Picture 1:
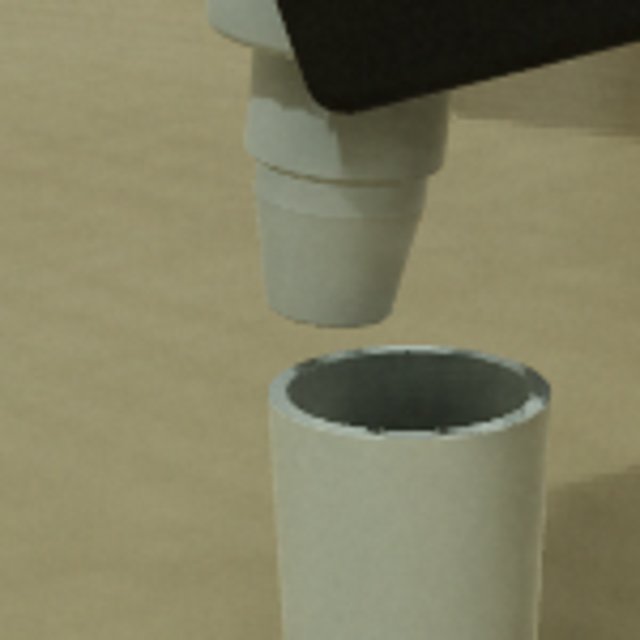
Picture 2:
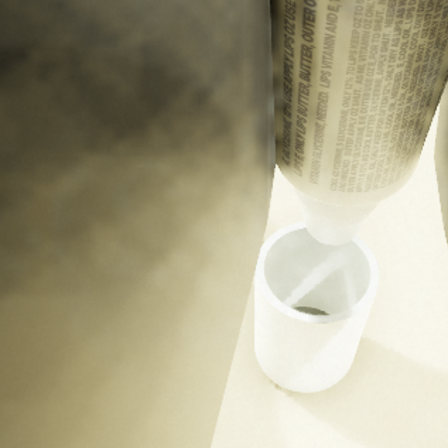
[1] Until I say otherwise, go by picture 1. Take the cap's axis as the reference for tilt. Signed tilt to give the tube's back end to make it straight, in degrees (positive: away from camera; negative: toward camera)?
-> +2°

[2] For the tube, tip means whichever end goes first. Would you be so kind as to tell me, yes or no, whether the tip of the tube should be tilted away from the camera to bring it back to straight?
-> No

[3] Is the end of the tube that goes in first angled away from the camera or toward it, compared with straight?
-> away

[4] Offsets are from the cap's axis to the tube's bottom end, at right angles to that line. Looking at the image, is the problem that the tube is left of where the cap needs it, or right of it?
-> It's left of it.

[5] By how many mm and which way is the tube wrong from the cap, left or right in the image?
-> 4 mm left

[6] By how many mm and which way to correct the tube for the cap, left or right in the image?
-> 4 mm right

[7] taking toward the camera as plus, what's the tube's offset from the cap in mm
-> -2 mm

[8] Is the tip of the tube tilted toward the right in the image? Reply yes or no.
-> no

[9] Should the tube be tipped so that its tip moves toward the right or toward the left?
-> Its tip should move toward the right.
